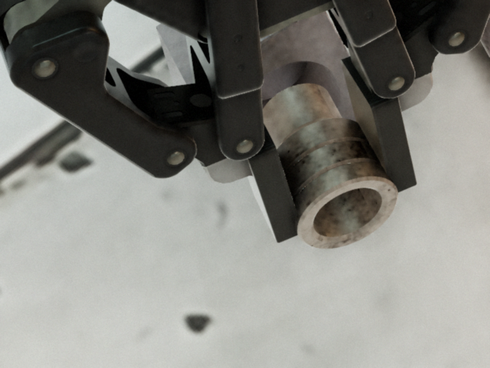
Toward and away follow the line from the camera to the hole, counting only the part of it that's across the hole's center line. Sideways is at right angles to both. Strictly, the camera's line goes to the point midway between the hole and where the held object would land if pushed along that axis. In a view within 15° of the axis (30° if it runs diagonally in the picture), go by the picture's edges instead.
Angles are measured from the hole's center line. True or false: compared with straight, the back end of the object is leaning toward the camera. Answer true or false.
false
